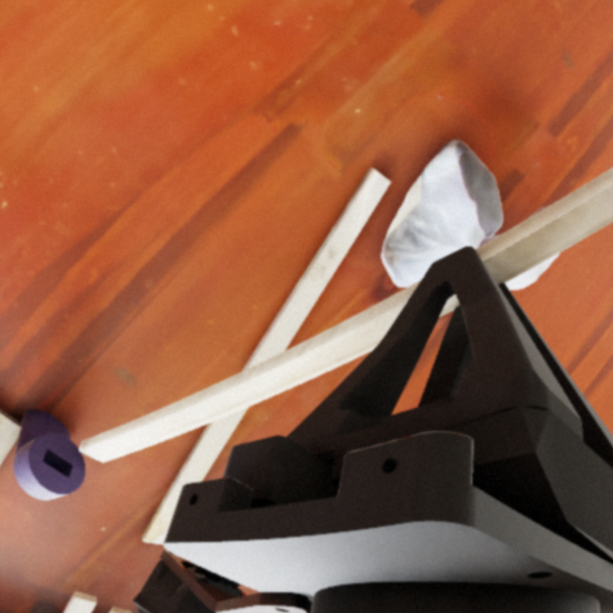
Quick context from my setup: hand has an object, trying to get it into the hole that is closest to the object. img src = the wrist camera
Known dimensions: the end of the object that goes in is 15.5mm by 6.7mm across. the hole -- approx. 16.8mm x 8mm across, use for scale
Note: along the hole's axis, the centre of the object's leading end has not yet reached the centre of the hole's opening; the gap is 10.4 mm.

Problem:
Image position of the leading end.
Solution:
(91, 452)

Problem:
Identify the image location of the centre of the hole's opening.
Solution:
(57, 463)

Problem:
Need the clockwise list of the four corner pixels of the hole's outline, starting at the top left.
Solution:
(47, 448), (73, 465), (68, 477), (42, 461)

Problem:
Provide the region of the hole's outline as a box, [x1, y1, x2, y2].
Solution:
[42, 448, 73, 477]

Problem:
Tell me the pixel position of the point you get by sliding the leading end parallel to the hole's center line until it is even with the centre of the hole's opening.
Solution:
(83, 455)

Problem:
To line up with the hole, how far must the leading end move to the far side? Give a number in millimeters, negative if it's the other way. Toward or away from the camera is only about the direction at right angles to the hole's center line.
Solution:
-17

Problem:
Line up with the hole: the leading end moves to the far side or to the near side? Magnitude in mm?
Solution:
Near side, 17 mm

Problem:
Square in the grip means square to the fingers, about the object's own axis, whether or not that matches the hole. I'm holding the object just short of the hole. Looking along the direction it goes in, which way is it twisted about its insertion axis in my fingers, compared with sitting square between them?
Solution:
Counterclockwise

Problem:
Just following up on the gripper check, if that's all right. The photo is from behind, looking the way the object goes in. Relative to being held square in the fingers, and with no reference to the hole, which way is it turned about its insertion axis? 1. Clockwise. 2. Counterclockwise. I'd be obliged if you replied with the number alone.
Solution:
2

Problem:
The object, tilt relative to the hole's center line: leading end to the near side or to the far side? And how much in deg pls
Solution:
0 degrees

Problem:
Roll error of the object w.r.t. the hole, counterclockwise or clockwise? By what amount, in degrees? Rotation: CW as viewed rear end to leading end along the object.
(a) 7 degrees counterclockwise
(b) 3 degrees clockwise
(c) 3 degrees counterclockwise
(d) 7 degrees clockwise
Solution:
a

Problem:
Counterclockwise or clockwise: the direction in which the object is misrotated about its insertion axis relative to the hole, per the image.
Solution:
counterclockwise

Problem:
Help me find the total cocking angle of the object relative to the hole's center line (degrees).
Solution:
1 degree
